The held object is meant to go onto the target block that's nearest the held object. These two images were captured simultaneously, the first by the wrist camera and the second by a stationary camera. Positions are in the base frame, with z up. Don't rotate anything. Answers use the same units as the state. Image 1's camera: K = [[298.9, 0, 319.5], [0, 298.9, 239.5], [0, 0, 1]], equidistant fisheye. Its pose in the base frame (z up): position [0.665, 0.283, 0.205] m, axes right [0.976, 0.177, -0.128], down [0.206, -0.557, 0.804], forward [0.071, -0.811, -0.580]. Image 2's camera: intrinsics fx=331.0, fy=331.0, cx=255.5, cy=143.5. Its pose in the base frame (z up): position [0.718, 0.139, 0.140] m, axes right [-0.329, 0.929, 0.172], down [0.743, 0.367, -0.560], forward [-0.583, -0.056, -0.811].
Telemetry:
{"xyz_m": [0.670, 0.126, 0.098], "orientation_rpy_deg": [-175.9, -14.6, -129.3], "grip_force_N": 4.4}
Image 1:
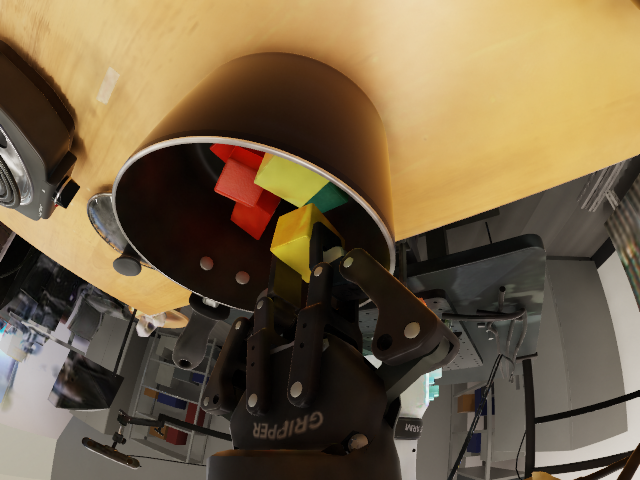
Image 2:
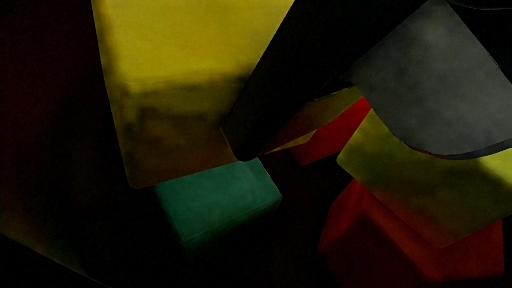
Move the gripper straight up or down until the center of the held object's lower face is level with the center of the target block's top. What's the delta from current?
[0.000, 0.000, -0.027]
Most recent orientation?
[-175.9, -14.6, -129.3]
